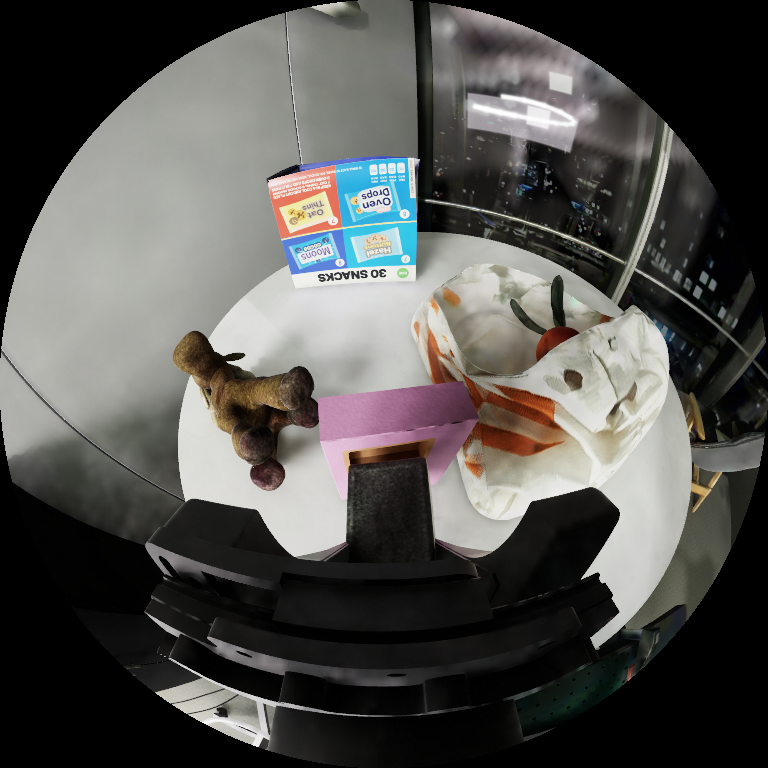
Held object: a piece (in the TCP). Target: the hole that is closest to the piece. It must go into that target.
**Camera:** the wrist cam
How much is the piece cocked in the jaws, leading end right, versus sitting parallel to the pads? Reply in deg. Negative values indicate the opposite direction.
0

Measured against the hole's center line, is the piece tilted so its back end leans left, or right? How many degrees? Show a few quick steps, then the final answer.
Leading end at (390, 469)
50 mm back along its center line: (393, 546)
If it were straight, that would be at (407, 545)
The difference has a component of 13.8 px left
At about 1.74 px/mm, that's 13.8 / 1.74 = 7.9 mm
Its back end leans asin(7.9 / 50) = 9° that way, so its leading end points right
Answer: left, 9°

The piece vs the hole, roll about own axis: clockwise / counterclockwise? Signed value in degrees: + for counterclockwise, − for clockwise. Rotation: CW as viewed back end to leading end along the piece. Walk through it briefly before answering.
Across its leading end, its midline runs from (355, 472) to (427, 464)
Matched to the hole, that would run from (354, 469) to (427, 468)
So it's rolled about 15° counterclockwise
Answer: 15

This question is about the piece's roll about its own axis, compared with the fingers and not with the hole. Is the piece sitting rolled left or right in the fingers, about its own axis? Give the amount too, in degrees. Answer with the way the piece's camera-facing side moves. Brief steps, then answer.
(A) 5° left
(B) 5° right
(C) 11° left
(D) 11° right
Across its leading end, its midline runs from (355, 472) to (427, 464)
Square in the fingers, that would run from (354, 470) to (427, 467)
So it's rolled about 11° left
Answer: C

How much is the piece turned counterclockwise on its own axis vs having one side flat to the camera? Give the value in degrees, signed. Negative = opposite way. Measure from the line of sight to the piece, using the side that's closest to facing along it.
11

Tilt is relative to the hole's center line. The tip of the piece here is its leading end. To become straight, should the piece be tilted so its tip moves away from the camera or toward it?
It should be tilted so its tip moves toward the camera.

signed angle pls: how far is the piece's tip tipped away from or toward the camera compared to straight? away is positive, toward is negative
+2°
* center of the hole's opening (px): (388, 458)
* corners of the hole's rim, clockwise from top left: (347, 452), (430, 439), (421, 462), (351, 473)
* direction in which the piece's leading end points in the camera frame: [-0.02, -0.76, 0.64]
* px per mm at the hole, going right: 1.5
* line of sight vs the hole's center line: 67°
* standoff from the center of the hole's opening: 7.8 mm
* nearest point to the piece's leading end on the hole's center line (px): (391, 469)
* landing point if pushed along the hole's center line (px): (388, 458)
